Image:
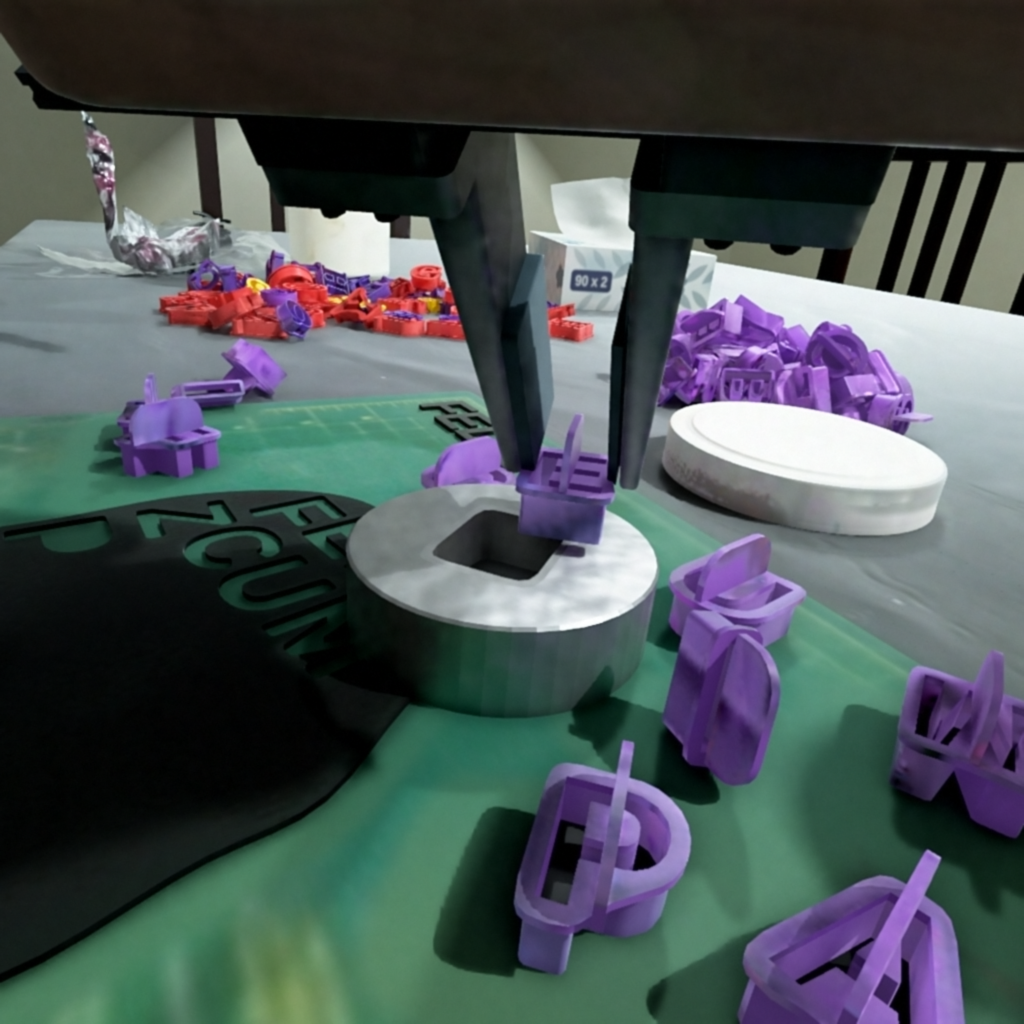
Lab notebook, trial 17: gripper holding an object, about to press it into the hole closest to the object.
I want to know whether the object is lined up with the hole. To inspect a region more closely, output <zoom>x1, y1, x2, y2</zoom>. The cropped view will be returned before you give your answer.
<zoom>340, 250, 770, 680</zoom>
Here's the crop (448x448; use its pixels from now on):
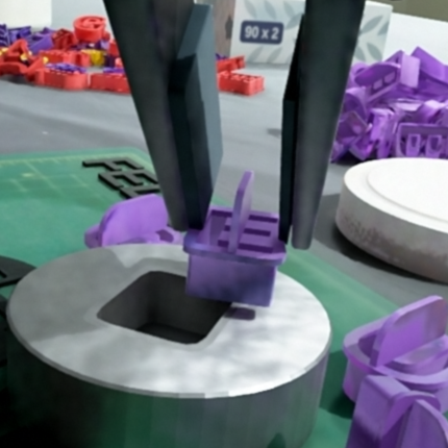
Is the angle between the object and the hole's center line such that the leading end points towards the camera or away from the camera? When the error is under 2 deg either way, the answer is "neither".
neither
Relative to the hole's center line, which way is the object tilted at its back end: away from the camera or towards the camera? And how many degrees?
towards, 0.7 deg
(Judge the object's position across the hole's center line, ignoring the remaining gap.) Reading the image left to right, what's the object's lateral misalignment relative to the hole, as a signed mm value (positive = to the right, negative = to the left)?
+13.3 mm
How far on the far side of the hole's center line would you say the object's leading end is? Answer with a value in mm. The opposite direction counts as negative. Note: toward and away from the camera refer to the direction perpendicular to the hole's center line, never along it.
8.5
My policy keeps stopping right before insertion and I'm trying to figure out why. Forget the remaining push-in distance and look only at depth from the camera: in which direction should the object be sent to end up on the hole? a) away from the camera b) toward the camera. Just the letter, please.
b
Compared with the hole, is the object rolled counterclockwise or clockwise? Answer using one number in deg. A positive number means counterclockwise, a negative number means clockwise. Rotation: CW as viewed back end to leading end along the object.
11.4
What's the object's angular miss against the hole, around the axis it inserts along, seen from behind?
11.4 degrees counterclockwise
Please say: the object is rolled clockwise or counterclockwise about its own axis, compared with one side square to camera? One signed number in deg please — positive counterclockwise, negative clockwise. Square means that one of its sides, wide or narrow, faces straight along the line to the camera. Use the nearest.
-5.3
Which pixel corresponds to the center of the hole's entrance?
(171, 303)
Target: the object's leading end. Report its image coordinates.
(234, 278)
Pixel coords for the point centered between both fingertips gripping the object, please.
(248, 196)
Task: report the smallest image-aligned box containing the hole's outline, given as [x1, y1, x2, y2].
[88, 267, 244, 348]
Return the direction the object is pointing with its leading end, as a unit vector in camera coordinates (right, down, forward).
[-0.07, 0.90, 0.42]
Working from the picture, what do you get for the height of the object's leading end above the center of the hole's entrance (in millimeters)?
3.8 mm
